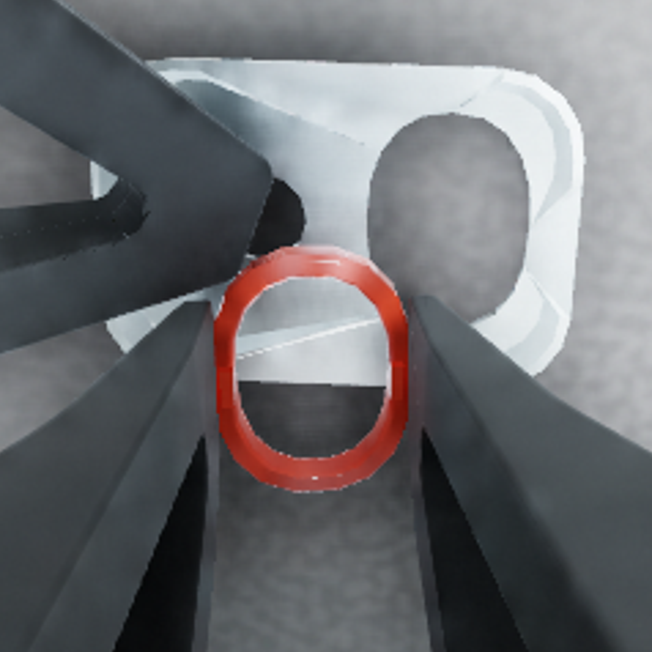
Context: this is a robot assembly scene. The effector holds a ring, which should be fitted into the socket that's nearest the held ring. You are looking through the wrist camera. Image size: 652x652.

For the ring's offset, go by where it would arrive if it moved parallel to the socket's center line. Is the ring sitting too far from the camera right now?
Yes
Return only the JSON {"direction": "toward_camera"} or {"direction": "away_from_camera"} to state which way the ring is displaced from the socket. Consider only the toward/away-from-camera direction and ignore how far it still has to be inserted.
{"direction": "away_from_camera"}
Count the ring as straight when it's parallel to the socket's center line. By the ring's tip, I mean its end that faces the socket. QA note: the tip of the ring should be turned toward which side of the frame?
Right
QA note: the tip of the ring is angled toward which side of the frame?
Left
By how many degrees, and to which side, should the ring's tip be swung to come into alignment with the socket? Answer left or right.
7 degrees, right
